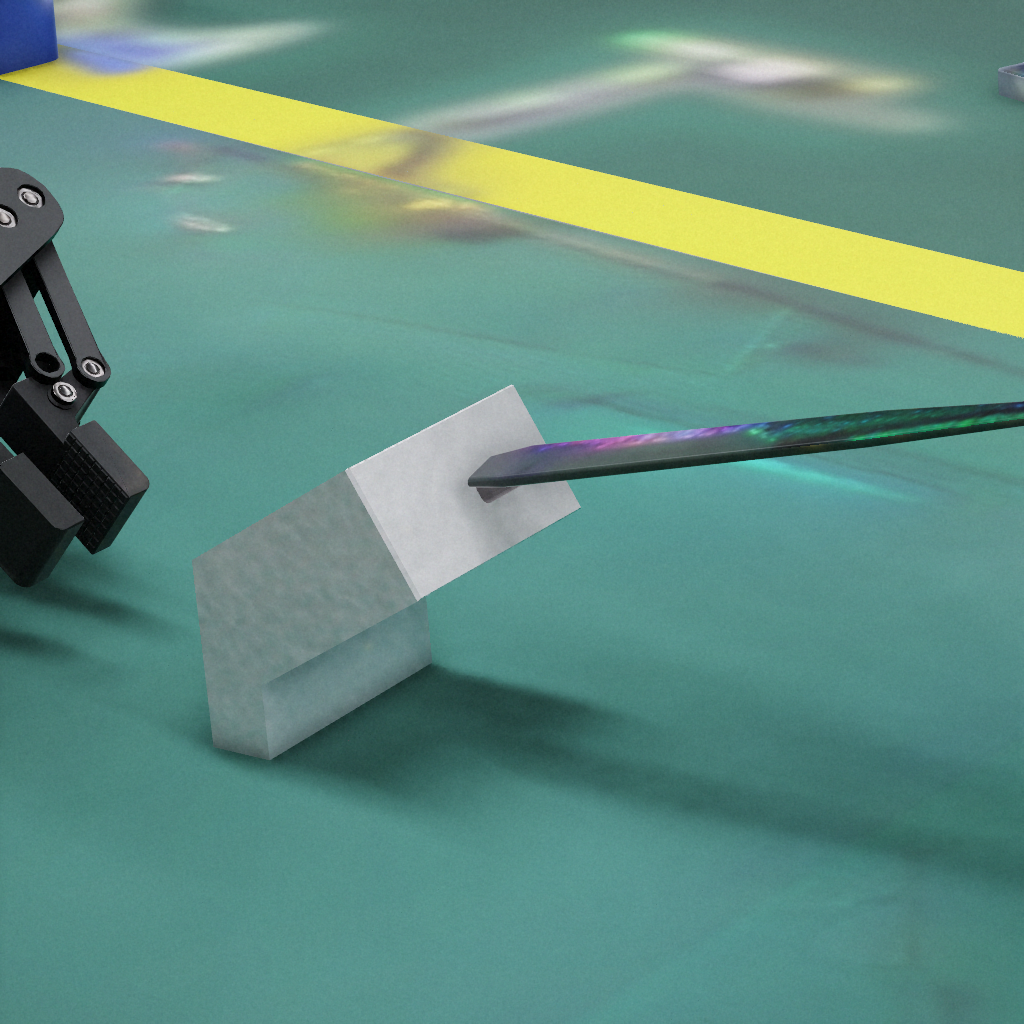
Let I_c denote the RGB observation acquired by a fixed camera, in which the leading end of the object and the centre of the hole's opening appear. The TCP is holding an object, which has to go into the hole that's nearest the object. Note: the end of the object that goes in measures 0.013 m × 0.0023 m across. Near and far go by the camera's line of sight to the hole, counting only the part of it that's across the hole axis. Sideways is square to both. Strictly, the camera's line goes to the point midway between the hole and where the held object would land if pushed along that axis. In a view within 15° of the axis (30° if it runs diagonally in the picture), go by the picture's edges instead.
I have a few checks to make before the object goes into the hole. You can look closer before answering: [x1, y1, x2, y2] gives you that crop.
[400, 200, 810, 610]
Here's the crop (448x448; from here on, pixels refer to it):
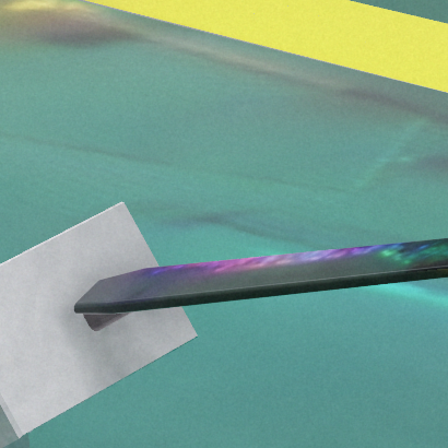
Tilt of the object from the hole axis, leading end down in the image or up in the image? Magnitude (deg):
19.2° up
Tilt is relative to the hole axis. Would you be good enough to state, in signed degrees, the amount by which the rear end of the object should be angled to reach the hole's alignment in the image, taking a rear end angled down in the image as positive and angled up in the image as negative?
-19.2°
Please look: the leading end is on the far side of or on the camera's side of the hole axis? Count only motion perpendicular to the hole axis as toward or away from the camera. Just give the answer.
camera's side
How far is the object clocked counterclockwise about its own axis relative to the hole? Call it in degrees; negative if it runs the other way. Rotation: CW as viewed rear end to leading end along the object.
10.3
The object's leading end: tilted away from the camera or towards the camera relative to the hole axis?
towards
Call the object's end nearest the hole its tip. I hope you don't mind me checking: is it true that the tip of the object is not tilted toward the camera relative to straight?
No
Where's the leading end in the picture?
(89, 296)
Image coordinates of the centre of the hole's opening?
(114, 306)
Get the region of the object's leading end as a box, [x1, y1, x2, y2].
[72, 278, 105, 314]
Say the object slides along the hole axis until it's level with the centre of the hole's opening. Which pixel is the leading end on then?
(68, 308)
